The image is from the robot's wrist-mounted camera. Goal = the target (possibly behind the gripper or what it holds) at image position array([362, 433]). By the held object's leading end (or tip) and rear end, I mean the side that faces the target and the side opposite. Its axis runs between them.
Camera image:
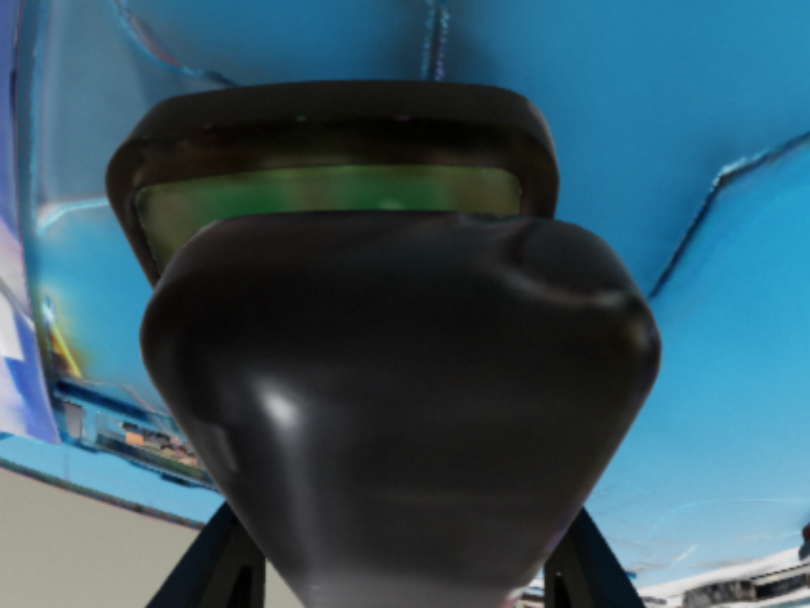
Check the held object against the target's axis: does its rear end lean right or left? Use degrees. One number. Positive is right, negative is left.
1
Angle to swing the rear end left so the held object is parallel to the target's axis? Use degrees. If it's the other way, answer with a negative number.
1
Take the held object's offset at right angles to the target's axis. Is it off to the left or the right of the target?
right
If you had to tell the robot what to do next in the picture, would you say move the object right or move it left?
I'd say move it left.
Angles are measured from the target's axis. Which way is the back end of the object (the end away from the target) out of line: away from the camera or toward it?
Toward it
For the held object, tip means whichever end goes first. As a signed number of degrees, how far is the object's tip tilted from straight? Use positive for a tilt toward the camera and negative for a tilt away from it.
-8°
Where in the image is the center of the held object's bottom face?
(394, 482)
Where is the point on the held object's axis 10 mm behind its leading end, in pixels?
(392, 527)
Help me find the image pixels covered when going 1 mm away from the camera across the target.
2.3
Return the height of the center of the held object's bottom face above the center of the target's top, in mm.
10.7 mm
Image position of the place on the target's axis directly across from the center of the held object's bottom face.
(357, 480)
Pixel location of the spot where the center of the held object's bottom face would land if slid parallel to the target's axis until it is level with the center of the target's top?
(397, 434)
